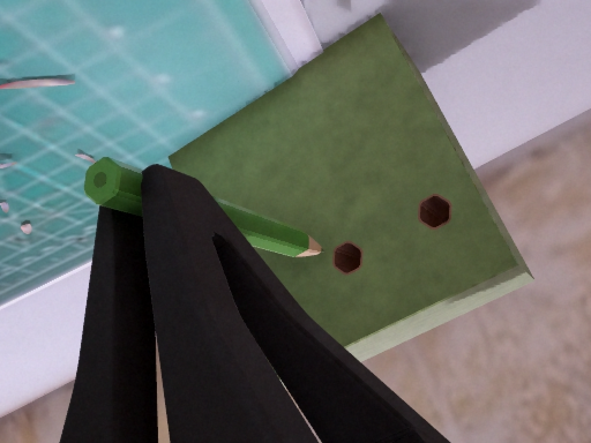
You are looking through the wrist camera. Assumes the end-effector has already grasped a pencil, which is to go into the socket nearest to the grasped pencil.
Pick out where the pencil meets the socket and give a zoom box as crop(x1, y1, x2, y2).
crop(280, 210, 400, 330)
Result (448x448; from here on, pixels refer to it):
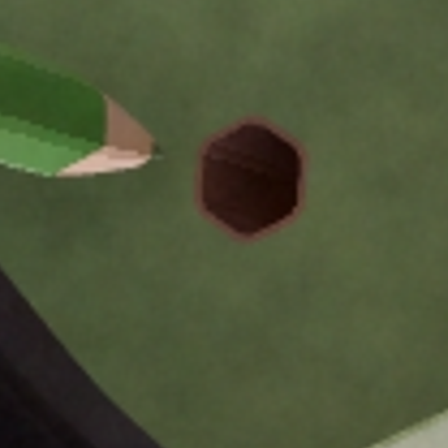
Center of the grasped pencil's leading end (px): (161, 154)
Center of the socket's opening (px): (250, 178)
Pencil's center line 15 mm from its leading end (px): (84, 130)
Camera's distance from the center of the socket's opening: 19.1 cm
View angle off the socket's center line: 22°
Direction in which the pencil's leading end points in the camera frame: [0.42, 0.16, 0.89]
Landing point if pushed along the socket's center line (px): (193, 165)
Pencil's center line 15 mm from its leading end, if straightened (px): (82, 129)
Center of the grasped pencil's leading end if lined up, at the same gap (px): (219, 168)
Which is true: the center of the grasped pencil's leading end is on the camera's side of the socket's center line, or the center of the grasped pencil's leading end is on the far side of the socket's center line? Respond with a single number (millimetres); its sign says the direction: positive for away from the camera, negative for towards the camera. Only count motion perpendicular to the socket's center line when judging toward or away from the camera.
5
